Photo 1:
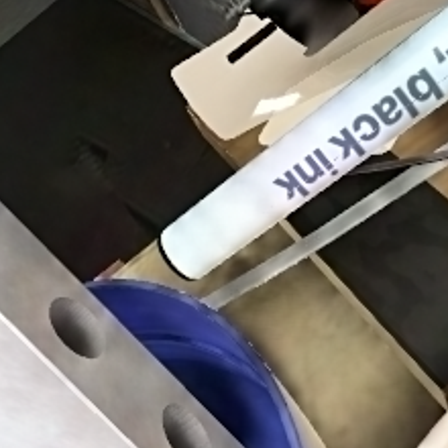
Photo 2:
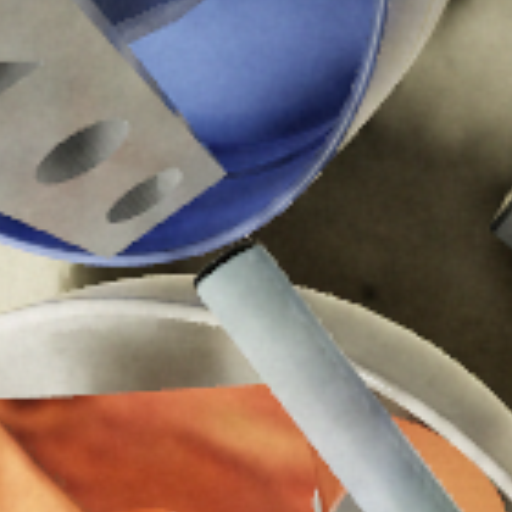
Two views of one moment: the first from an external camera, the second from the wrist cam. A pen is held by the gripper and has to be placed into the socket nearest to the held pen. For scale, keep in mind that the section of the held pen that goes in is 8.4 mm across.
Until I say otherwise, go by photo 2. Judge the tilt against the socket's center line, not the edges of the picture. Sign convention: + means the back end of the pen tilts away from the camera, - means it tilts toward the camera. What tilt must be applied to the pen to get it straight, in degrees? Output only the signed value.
-4
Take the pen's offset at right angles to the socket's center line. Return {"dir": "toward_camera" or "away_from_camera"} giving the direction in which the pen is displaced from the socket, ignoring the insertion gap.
{"dir": "away_from_camera"}
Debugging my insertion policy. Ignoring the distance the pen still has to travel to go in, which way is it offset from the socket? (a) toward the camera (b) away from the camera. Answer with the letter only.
b
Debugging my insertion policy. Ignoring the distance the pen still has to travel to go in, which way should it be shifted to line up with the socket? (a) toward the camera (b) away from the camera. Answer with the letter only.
a
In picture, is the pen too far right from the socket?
Yes
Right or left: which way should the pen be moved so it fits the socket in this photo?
left
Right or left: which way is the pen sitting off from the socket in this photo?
right
